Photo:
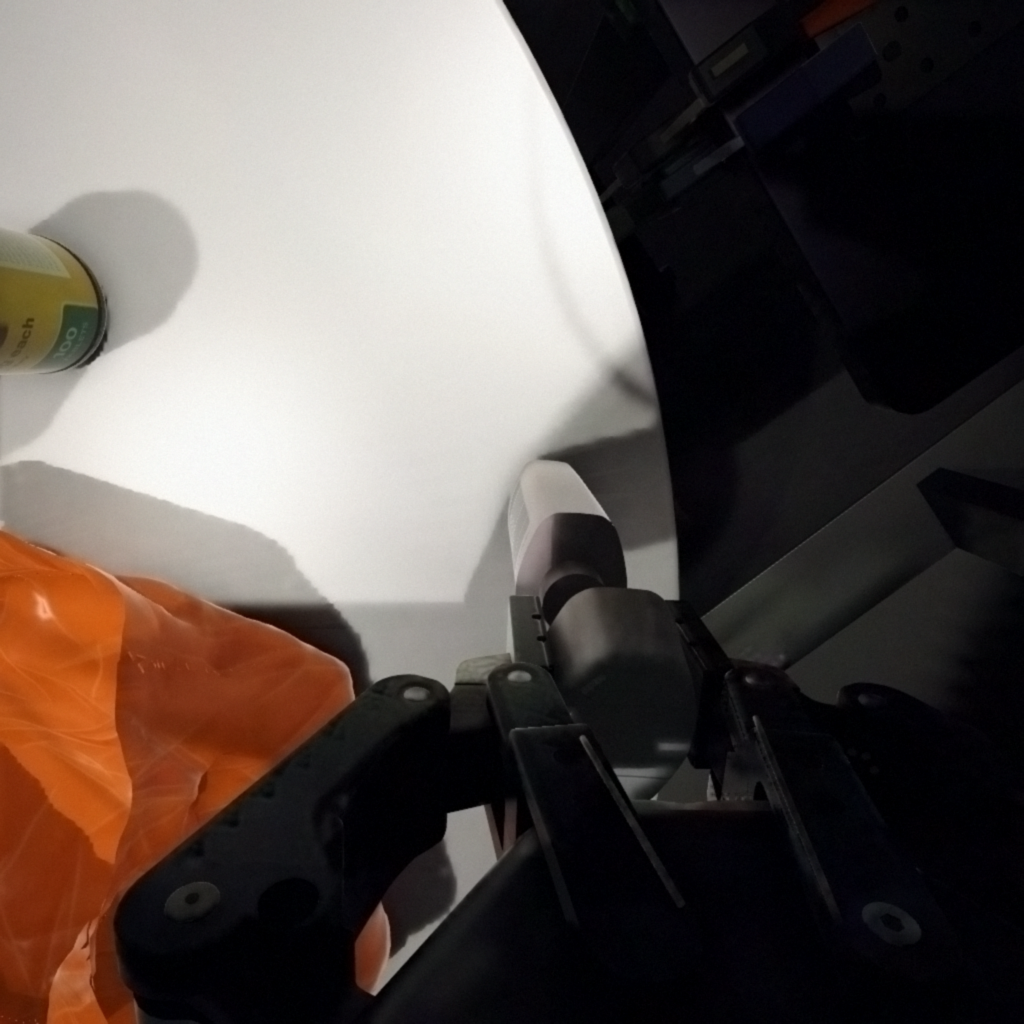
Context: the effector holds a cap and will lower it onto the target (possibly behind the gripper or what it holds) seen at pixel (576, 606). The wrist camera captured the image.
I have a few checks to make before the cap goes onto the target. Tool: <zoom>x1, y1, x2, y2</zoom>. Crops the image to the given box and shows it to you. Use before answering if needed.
<zoom>440, 540, 790, 890</zoom>
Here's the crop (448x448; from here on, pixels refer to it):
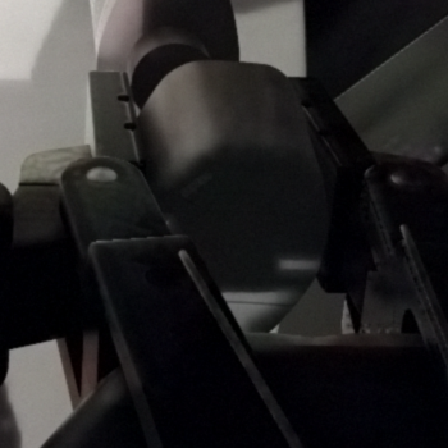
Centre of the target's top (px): [174, 84]
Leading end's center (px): [210, 162]
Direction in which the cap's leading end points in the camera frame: [-0.03, -0.54, 0.84]
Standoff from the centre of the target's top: 29.4 mm
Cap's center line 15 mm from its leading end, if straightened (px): [225, 203]
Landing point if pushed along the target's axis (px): [188, 99]

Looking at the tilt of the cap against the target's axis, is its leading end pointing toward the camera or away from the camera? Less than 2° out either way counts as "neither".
Toward

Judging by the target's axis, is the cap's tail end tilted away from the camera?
Yes

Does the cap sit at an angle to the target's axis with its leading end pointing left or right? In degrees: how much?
Right, 6°

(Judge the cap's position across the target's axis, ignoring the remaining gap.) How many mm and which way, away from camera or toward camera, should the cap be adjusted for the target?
4.1 mm toward the camera.

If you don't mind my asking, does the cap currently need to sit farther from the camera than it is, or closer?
closer

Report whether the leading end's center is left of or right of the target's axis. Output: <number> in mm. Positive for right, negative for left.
+1.6
